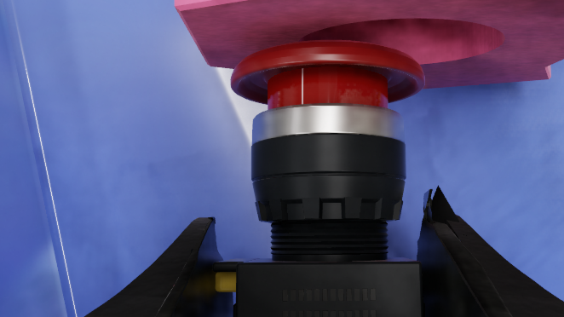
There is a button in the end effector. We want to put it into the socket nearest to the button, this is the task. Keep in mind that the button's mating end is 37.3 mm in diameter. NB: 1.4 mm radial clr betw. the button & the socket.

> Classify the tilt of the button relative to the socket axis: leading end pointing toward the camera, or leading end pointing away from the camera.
away

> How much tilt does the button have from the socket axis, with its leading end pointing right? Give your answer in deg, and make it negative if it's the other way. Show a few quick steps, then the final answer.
Leading end at (327, 58)
30 mm back along its center line: (329, 213)
If it were straight, that would be at (328, 213)
The difference has a component of 1.4 px right
At about 5.29 px/mm, that's 1.4 / 5.29 = 0.3 mm
Its tail end leans asin(0.3 / 30) = 1° that way, so its leading end points left
So: -1

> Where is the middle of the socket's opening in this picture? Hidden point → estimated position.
(398, 45)

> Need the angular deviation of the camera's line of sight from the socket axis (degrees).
77°

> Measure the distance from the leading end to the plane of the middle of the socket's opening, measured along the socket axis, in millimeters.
2.3 mm

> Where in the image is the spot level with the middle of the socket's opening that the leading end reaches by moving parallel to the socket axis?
(327, 46)

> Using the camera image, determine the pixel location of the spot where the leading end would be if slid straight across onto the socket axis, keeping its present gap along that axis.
(398, 57)
